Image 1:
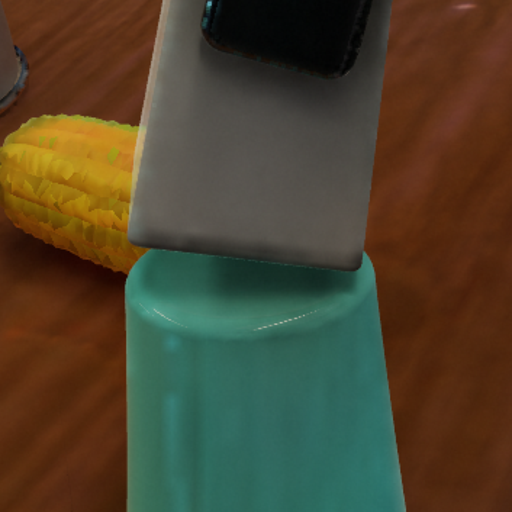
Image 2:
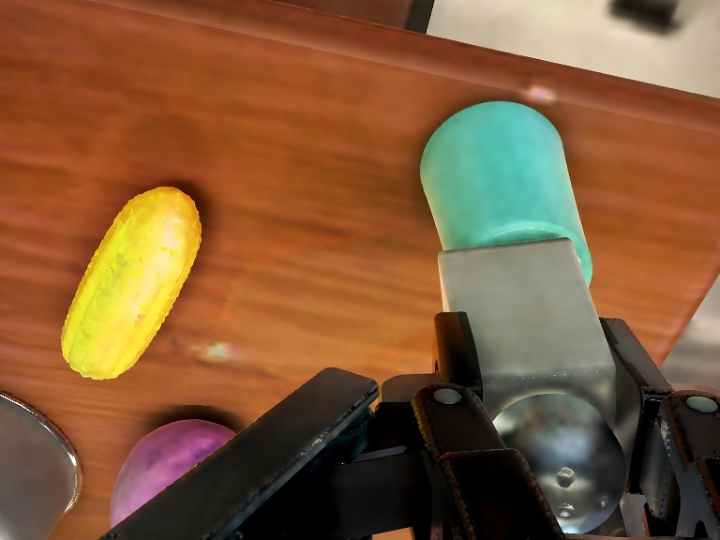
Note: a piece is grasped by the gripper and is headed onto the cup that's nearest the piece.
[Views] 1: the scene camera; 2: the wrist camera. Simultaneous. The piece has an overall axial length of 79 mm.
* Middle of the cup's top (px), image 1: (248, 268)
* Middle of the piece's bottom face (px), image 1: (241, 214)
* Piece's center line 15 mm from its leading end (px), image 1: (255, 124)
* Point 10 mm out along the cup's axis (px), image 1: (244, 208)
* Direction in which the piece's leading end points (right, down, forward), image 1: [-0.12, 0.89, 0.44]
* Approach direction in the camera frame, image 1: [0.08, 0.89, 0.45]
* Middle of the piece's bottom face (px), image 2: (507, 300)
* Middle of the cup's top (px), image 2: (523, 282)
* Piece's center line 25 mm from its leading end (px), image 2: (520, 348)
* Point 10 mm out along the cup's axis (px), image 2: (530, 305)
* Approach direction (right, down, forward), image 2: [0.01, -0.59, 0.81]
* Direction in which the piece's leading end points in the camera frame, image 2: [0.06, -0.42, 0.90]
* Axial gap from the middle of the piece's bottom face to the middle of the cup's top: 7 mm
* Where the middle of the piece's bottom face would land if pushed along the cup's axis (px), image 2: (503, 286)
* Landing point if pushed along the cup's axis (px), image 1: (244, 252)
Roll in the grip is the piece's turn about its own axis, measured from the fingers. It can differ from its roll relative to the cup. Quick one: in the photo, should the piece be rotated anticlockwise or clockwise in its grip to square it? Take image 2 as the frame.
It should be rotated clockwise in its grip.
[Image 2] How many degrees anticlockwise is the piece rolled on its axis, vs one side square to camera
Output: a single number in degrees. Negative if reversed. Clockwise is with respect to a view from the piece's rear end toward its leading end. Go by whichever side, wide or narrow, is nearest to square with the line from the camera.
-10
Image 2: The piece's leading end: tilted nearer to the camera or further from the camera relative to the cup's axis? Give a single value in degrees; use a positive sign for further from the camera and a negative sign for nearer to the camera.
12
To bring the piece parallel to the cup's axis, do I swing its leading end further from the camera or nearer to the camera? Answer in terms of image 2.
Nearer
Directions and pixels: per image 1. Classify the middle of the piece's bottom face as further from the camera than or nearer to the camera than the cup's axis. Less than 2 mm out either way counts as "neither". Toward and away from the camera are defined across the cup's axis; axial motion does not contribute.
Further
